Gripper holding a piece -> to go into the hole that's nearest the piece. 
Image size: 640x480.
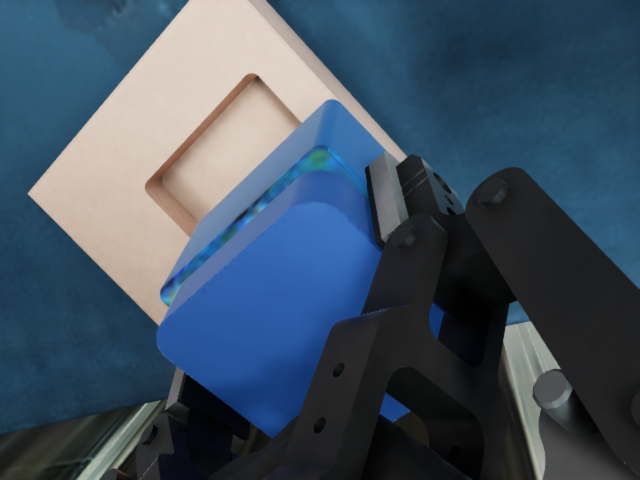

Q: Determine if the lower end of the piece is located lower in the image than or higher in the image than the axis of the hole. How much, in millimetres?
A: lower, 5 mm

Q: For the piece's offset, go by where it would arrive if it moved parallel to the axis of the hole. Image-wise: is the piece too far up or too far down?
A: Too far down

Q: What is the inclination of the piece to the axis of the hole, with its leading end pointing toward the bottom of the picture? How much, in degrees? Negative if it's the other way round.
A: -11

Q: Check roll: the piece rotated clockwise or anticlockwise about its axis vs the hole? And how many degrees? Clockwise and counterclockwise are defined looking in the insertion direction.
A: clockwise, 1 deg

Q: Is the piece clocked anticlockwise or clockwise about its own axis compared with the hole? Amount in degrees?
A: clockwise, 1 deg

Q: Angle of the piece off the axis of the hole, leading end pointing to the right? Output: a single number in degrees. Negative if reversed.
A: -6

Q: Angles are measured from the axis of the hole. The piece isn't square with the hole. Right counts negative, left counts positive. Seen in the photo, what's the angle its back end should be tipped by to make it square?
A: 6°

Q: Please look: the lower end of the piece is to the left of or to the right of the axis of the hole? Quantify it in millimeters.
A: right, 34 mm

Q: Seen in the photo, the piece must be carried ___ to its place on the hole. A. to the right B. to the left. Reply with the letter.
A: B

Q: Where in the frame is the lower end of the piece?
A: [330, 231]

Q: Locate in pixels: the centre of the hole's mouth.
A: [253, 194]

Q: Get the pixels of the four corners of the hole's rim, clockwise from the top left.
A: [251, 68], [374, 201], [255, 305], [141, 187]

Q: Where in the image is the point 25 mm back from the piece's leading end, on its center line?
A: [324, 271]

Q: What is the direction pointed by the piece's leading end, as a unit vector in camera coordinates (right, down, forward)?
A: [0.08, -0.48, 0.88]

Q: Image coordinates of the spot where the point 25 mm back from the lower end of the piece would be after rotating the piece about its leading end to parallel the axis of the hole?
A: [316, 255]

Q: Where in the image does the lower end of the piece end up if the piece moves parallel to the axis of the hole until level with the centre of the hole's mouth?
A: [342, 210]

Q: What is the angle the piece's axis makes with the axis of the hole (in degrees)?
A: 13 deg
